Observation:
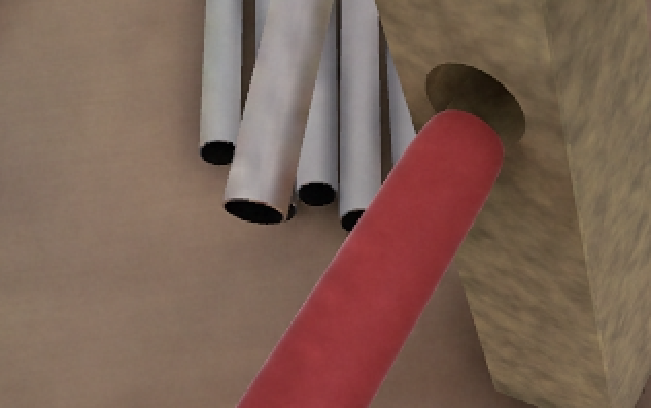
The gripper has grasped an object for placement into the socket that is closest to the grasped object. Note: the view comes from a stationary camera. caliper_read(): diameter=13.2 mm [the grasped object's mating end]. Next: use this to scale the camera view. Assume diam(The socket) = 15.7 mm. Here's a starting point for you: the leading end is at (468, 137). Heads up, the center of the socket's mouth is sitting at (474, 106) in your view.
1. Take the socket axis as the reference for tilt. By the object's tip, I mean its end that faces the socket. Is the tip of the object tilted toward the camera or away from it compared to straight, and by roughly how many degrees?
Away from the camera, 2°

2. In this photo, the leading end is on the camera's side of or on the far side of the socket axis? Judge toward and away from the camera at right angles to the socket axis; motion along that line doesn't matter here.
far side

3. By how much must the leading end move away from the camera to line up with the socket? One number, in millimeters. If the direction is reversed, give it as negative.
-5.3

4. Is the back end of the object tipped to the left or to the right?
right
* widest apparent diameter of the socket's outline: 113 px
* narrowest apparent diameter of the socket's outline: 66 px
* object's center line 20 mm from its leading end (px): (404, 242)
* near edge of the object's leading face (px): (483, 116)
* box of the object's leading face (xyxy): [431, 106, 507, 166]
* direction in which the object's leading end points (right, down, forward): [0.46, -0.73, 0.50]
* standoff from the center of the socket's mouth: 1.2 mm
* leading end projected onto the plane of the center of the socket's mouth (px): (473, 131)
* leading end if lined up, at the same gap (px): (470, 112)
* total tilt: 3°
